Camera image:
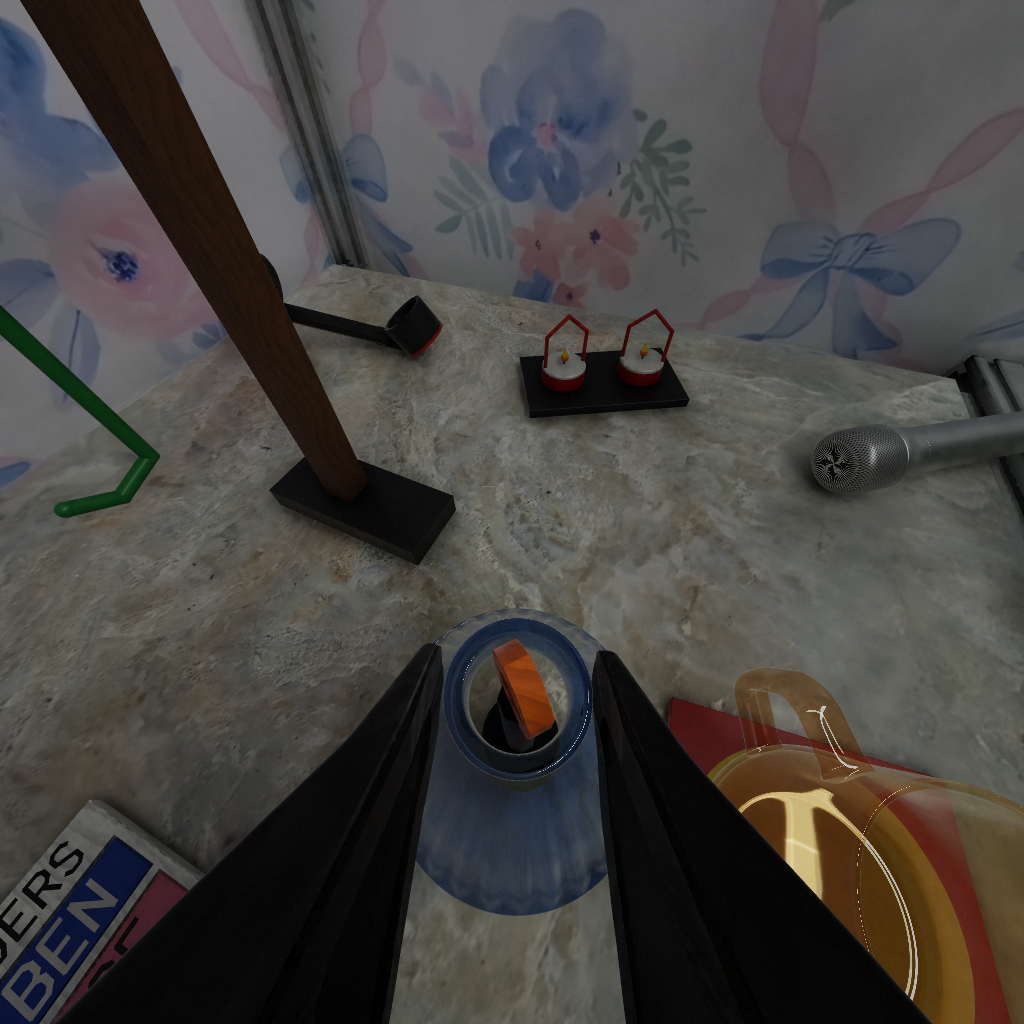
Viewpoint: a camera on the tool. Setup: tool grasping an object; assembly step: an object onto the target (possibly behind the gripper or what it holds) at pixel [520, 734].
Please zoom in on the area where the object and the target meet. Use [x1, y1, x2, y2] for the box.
[240, 520, 740, 1020]
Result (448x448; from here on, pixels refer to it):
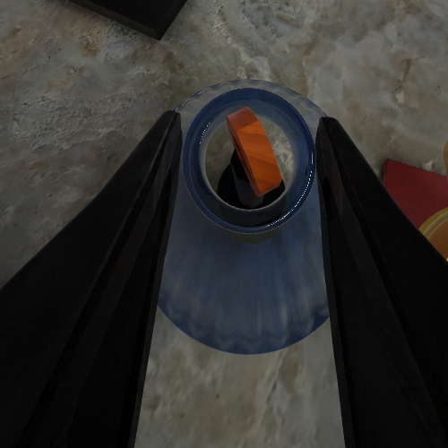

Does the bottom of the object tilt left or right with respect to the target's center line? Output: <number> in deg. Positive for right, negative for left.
-1

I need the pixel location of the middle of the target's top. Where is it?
x=251, y=191

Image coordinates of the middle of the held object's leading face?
x=247, y=191

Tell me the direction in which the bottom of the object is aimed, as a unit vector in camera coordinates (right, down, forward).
[0.00, 0.57, 0.82]

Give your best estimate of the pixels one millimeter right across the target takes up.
2.4

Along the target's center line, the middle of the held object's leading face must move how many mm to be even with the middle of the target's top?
Can't tell exactly from nearly end-on: about 0 to 5 mm. A look from the side would help.

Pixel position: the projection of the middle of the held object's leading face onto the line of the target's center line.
x=251, y=191

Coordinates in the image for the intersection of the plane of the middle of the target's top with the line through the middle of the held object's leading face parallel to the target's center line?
x=247, y=191
